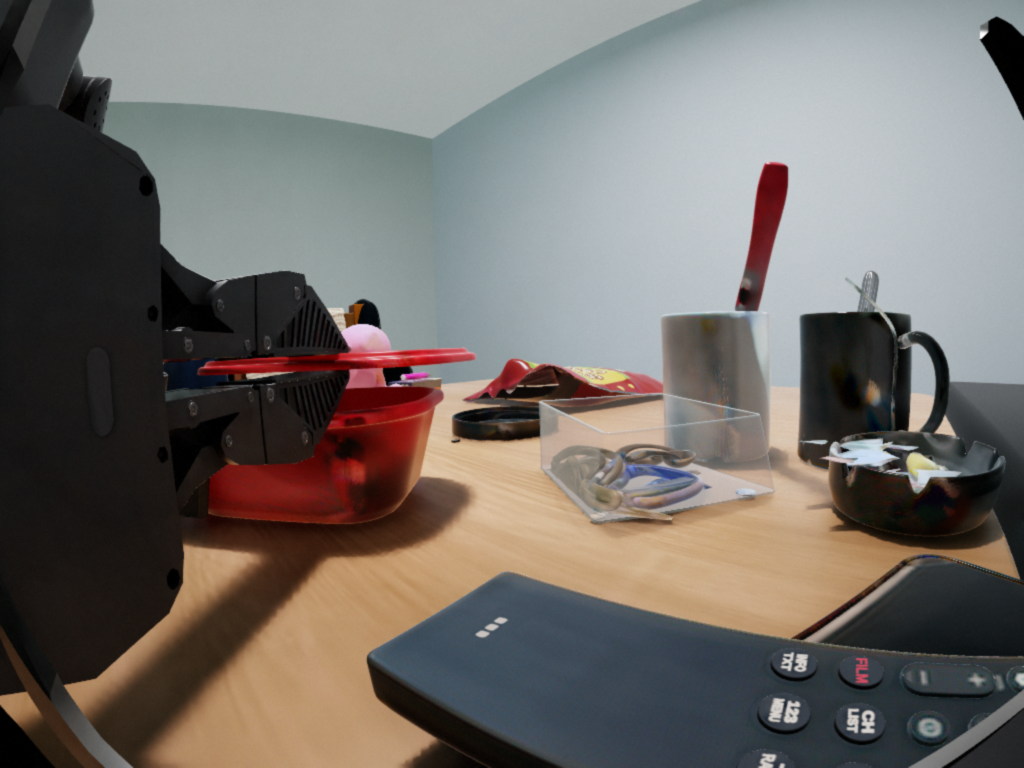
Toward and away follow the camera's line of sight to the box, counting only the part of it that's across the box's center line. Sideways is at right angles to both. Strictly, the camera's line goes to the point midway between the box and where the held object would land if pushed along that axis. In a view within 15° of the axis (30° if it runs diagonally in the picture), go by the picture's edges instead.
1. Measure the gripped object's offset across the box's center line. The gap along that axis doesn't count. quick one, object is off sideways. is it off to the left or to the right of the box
to the right
